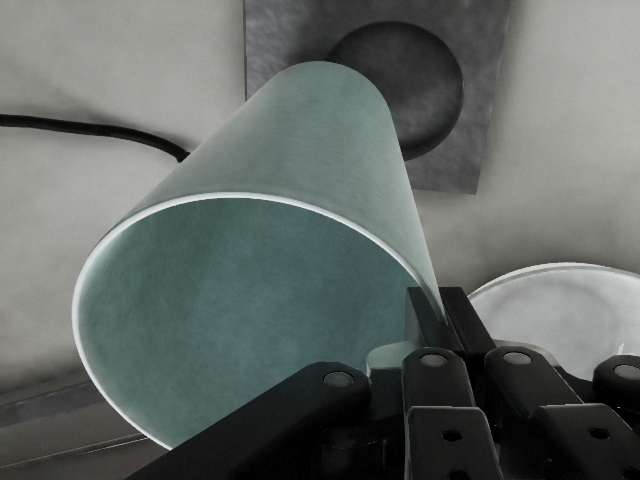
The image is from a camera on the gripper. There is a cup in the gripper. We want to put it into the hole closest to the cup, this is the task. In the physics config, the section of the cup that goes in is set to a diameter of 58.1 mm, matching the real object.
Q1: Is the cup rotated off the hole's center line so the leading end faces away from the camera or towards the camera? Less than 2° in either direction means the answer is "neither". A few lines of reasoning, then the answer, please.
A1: If it were straight, the cup would be seen about 24° from end-on
It's seen about 25° from end-on
Its rear end leans 25 - 24 = 1° away from the camera, so its leading end points towards the camera
Answer: neither

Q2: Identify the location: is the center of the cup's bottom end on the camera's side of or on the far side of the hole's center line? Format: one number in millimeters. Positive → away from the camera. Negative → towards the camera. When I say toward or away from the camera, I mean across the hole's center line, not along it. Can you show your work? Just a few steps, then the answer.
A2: Leading end at (321, 129), hole at (388, 96)
Gap along the axis ≈ 18.1 mm
Pushed straight in, it lands at (326, 112)
Its miss has a component of 28.3 px away from the camera
Scale that way ≈ 2.32 px/mm
Offset = 28.3 / 2.32 = 12.2 mm
Answer: 12.2
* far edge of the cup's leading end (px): (310, 189)
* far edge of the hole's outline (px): (373, 161)
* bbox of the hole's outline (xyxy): [315, 21, 463, 162]
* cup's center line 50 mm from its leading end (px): (304, 191)
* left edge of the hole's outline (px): (316, 81)
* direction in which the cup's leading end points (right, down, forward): [0.12, -0.55, 0.83]
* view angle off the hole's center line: 20°
